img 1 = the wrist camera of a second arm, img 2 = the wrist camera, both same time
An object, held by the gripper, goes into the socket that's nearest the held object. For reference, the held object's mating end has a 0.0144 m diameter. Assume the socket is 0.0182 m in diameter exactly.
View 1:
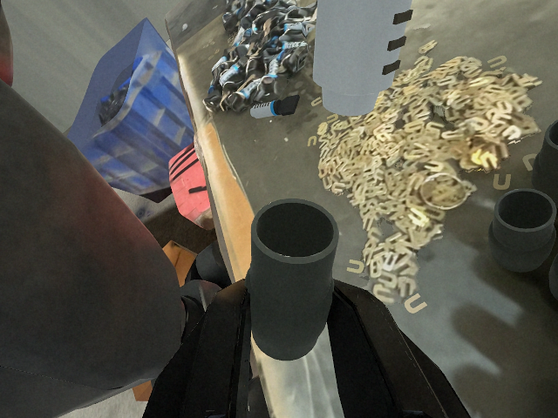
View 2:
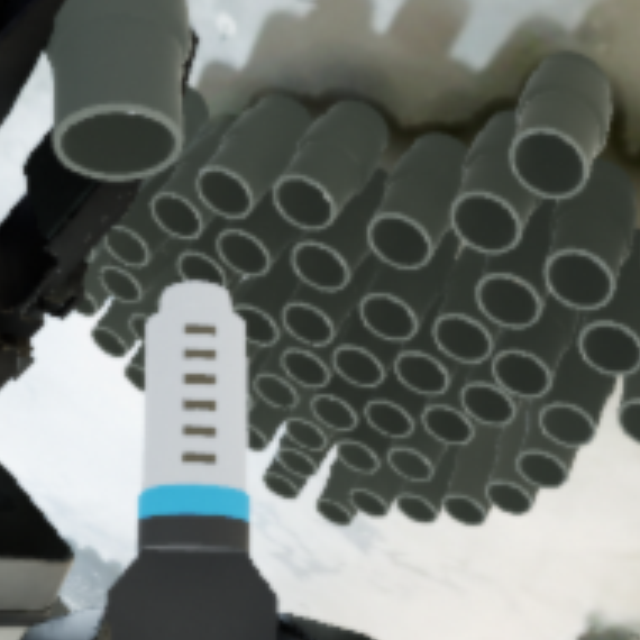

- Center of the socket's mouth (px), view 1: [295, 226]
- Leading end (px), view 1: [348, 104]
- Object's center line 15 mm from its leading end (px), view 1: [361, 16]
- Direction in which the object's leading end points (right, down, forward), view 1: [0.01, 0.73, 0.68]
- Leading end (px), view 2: [196, 296]
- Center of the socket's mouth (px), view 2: [117, 147]
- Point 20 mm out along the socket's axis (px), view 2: [118, 252]
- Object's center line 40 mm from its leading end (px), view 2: [192, 567]
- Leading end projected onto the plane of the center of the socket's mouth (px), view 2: [188, 151]
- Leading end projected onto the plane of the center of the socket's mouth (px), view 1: [329, 207]

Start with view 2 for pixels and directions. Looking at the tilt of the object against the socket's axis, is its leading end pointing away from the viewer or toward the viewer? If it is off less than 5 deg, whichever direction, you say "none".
none

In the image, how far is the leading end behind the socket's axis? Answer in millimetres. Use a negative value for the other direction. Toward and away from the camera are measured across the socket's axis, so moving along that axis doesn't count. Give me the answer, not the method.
2

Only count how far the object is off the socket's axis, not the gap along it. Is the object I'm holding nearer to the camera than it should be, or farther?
It's farther than it should be.

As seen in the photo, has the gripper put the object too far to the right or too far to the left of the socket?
It has put it too far to the right.

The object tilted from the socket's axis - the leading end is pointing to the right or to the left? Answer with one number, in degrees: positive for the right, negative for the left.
2

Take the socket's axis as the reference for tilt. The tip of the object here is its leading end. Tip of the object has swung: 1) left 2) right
2

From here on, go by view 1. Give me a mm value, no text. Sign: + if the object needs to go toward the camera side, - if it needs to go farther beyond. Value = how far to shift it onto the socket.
8

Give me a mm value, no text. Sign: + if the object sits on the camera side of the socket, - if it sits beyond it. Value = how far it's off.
-8
